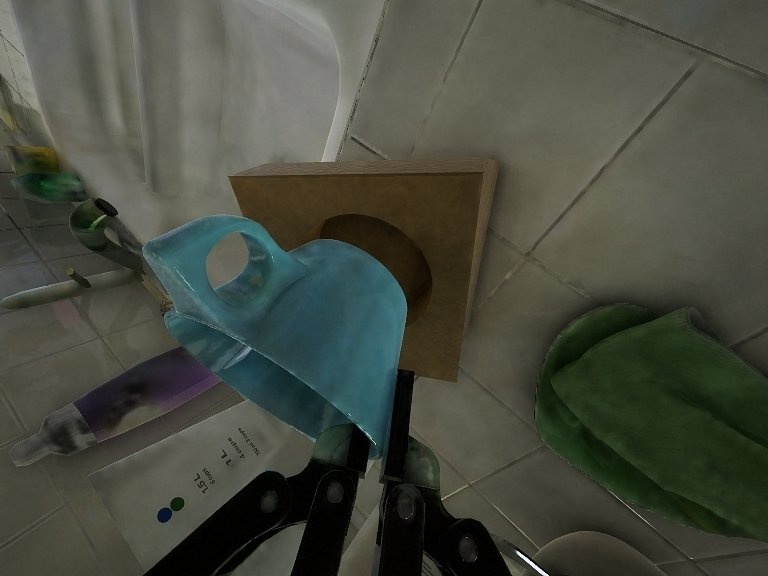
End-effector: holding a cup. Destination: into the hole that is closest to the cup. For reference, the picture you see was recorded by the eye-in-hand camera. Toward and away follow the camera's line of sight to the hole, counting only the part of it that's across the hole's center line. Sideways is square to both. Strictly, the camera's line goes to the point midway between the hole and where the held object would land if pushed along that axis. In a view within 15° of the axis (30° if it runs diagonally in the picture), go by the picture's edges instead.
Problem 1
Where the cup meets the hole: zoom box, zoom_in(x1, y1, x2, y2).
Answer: zoom_in(220, 160, 500, 440)
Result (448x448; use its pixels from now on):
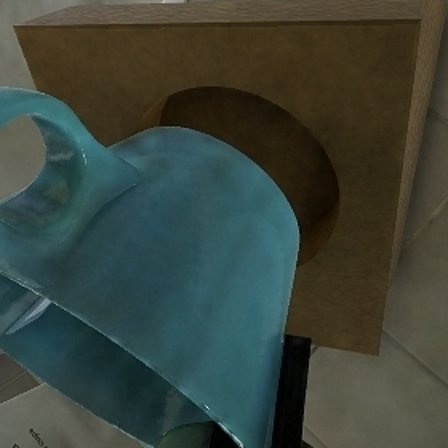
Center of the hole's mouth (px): [228, 194]
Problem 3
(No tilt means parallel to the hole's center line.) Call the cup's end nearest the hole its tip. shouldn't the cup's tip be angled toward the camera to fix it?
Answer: no
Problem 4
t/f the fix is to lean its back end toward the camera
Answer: true
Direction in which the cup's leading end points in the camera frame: [0.42, -0.66, 0.62]
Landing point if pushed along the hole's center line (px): [221, 188]
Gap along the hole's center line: 12.2 mm
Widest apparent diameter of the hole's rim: 224 px
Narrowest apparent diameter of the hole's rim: 175 px
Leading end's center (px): [209, 207]
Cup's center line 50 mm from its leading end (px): [117, 331]
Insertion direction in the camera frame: [0.26, -0.56, 0.78]
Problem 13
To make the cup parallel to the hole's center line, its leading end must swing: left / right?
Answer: Left
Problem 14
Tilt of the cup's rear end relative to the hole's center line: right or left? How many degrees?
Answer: Left, 4°
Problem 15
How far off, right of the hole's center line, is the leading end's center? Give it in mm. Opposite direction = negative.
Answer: -3.3
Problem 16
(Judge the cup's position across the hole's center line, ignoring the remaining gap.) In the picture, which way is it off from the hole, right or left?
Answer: left
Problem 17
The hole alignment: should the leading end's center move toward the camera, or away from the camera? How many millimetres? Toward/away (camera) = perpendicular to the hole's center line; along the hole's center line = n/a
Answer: Away, 0.6 mm
